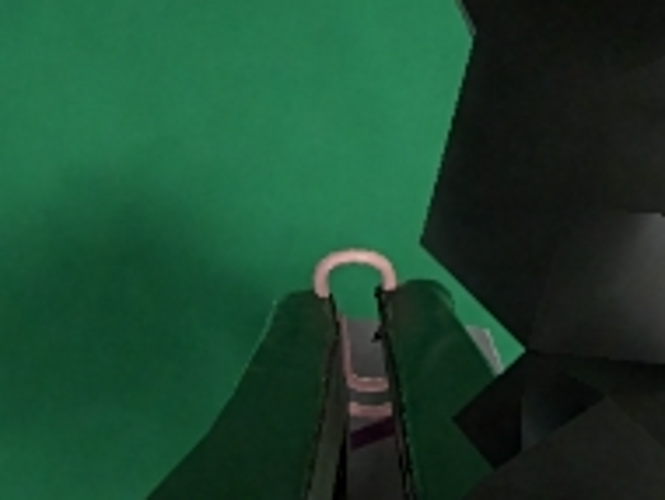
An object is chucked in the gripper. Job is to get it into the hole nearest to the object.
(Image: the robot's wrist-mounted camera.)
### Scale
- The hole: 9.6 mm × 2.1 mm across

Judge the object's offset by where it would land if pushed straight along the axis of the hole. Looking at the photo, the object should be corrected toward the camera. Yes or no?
Yes
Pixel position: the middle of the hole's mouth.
(380, 430)
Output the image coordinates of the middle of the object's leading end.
(375, 415)
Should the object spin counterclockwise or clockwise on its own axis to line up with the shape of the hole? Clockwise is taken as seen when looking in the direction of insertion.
Counterclockwise
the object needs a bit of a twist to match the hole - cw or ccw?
ccw
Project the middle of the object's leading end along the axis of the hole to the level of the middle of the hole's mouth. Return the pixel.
(377, 418)
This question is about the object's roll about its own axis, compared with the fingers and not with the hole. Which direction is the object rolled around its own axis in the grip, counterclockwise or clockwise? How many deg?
Clockwise, 1°
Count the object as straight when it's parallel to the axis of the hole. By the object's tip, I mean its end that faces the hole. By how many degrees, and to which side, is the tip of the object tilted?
10° to the left
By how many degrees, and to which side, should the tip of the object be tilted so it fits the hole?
10° to the right
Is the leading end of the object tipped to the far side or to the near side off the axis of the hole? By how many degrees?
Far side, 8°
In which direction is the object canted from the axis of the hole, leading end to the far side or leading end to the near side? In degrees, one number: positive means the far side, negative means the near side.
8
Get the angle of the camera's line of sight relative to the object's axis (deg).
31°
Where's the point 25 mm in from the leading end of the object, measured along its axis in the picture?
(360, 273)
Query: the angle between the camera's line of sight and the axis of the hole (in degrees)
37°
